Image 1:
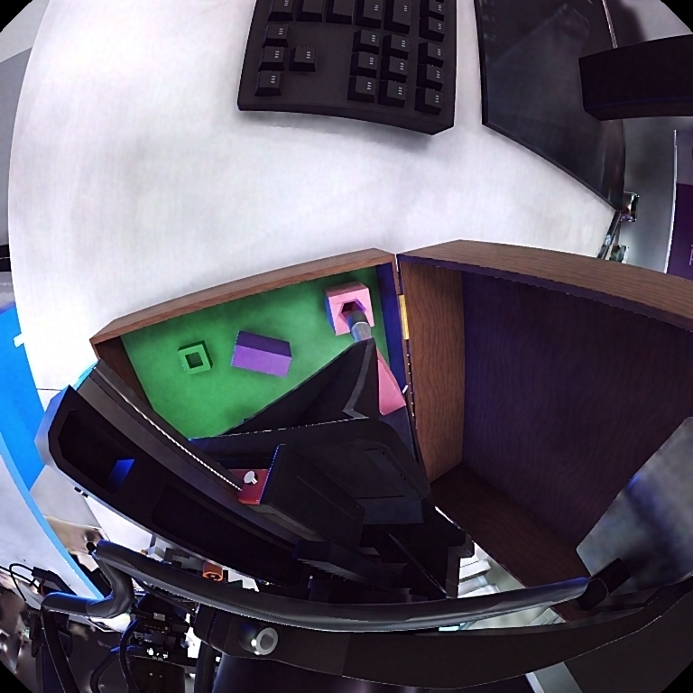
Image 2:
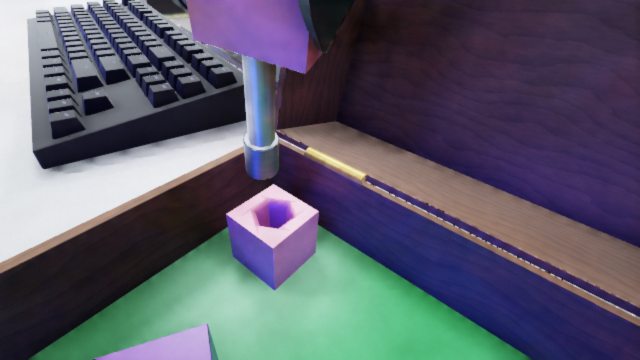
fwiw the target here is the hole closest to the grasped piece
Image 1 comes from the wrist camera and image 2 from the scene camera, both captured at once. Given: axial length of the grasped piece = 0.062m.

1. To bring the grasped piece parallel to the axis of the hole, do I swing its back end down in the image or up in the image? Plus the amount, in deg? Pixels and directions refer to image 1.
up, 10 degrees
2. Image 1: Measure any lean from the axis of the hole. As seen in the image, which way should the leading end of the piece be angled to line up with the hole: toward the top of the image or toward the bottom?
bottom
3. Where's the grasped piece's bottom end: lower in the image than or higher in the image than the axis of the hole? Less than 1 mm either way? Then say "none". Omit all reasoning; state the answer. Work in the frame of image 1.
higher
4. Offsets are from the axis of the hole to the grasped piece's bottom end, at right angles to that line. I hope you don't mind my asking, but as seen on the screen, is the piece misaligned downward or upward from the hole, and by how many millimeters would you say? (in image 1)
Upward, 2 mm
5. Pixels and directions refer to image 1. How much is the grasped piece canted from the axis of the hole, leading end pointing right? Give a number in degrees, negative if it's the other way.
5
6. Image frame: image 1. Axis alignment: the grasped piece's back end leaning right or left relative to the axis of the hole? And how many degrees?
left, 5 degrees
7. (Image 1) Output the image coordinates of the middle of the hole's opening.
(352, 312)
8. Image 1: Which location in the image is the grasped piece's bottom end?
(356, 319)
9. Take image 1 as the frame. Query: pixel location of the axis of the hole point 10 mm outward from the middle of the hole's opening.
(355, 316)
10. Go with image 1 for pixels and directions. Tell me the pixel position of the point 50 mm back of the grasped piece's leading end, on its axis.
(375, 372)
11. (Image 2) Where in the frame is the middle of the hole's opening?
(273, 212)
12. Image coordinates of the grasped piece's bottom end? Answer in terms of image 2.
(262, 168)
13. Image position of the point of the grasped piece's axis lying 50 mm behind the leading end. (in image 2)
(258, 23)
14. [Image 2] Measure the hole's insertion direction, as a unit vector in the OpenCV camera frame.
[-0.06, 0.79, 0.61]
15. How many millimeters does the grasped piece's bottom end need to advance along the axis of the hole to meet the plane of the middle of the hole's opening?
21 mm
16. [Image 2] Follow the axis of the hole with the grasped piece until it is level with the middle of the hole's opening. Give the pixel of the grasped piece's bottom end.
(264, 212)
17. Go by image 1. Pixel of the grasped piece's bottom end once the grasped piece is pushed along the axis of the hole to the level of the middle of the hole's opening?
(348, 309)
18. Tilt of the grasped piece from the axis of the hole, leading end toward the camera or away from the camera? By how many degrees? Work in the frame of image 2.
away, 11 degrees
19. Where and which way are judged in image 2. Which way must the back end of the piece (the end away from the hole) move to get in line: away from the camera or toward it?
Away from the camera
